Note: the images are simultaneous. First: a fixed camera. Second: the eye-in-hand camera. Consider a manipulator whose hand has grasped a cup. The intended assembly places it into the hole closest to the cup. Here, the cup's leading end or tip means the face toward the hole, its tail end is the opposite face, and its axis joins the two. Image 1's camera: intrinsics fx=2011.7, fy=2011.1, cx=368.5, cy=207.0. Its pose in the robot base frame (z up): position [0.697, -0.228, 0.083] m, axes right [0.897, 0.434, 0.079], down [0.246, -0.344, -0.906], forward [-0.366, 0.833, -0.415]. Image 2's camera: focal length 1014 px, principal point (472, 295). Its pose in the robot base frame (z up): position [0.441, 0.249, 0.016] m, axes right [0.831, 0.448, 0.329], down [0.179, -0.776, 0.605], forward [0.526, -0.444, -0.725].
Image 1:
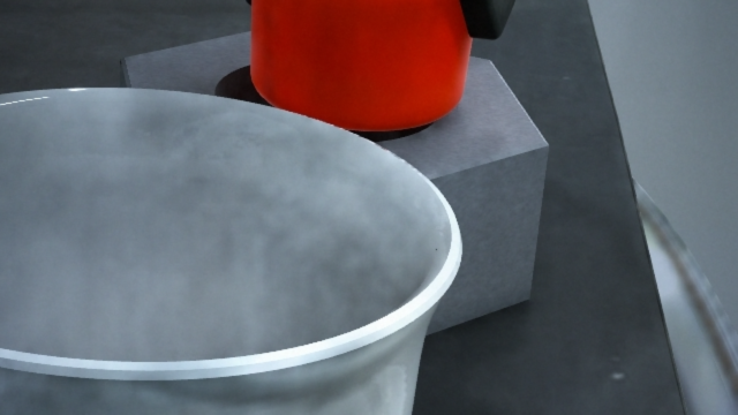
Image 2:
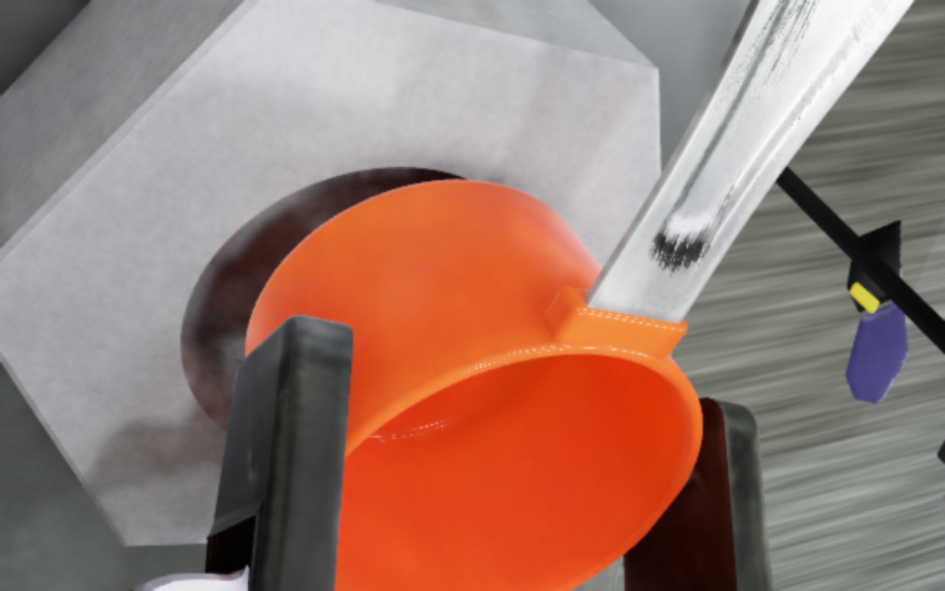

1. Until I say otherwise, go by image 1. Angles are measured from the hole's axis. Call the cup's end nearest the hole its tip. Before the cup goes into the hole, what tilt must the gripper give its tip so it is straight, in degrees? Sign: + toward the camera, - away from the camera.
+2.8°
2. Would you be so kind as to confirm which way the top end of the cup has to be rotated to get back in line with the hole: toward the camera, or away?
Away
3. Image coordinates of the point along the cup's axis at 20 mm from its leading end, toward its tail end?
(363, 11)
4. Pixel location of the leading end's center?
(356, 89)
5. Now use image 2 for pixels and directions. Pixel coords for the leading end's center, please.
(418, 317)
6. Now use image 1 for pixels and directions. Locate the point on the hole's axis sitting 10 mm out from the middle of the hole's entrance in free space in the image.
(331, 59)
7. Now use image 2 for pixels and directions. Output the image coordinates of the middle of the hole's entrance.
(371, 328)
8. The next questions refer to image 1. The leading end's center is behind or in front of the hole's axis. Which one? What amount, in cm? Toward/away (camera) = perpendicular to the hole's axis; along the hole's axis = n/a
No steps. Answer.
Behind, 0.22 cm
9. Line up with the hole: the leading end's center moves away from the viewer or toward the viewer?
Toward
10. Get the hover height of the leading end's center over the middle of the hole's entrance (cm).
0.19 cm
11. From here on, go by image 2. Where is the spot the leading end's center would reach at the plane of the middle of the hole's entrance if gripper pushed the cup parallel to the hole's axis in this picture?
(414, 308)
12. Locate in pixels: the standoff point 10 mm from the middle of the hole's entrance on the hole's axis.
(390, 373)
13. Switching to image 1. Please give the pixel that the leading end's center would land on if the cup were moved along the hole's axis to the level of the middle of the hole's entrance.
(355, 97)
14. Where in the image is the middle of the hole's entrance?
(328, 98)
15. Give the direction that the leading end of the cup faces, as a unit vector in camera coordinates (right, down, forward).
[-0.09, 0.88, 0.46]
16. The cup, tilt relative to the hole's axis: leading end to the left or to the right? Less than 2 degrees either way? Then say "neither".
neither
